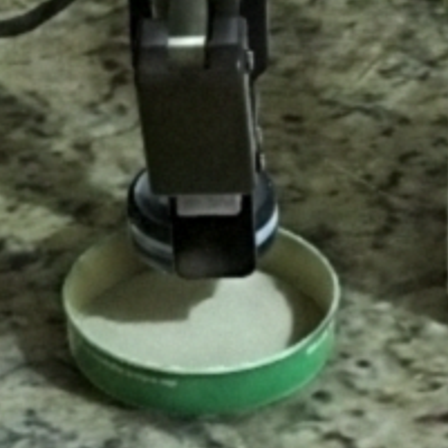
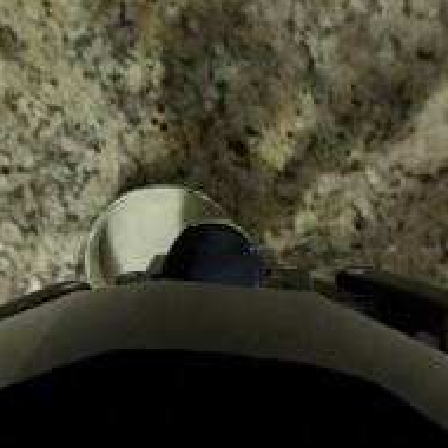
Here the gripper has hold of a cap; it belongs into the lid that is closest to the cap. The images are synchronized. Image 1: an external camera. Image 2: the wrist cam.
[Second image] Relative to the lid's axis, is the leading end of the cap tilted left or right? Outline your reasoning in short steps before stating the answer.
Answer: Leading end at (212, 262)
10 mm back along its center line: (212, 268)
If it were straight, that would be at (214, 268)
The difference has a component of 1.7 px left
At about 2.33 px/mm, that's 1.7 / 2.33 = 0.7 mm
Its back end leans asin(0.7 / 10) = 4° that way, so its leading end points right
Answer: Right
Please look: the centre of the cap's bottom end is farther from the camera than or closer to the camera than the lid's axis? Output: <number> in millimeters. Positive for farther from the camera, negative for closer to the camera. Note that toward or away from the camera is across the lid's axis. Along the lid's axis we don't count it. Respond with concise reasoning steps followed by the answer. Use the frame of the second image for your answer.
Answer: The second image: leading end at (212, 262), lid at (164, 263)
The first image: leading end at (203, 232), lid at (201, 290)
Let g be the gap along the axis, d the offset away from the second image's camera, and s the offset to the right in the second image
s ≈ 22.1 mm
In the second image it looks -6.2 mm out along the axis: 0.3 g + 0.93 d - 0.21 s = -6.2
In the first image it looks 15.6 mm out along the axis: 0.82 g - 0.1 d + 0.56 s = 15.6
Solving: g = 3.6 mm, d = -2.8 mm
Answer: -2.8
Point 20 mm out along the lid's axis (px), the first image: (199, 228)
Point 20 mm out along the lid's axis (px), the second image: (160, 277)
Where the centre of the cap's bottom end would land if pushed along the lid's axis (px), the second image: (212, 259)
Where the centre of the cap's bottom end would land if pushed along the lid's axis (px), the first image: (203, 244)
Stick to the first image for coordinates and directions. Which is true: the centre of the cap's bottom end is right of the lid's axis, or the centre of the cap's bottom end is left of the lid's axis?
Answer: Right
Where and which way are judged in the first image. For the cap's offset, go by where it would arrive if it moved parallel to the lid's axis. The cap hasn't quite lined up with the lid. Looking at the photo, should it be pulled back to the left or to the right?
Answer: It should be pulled back to the left.
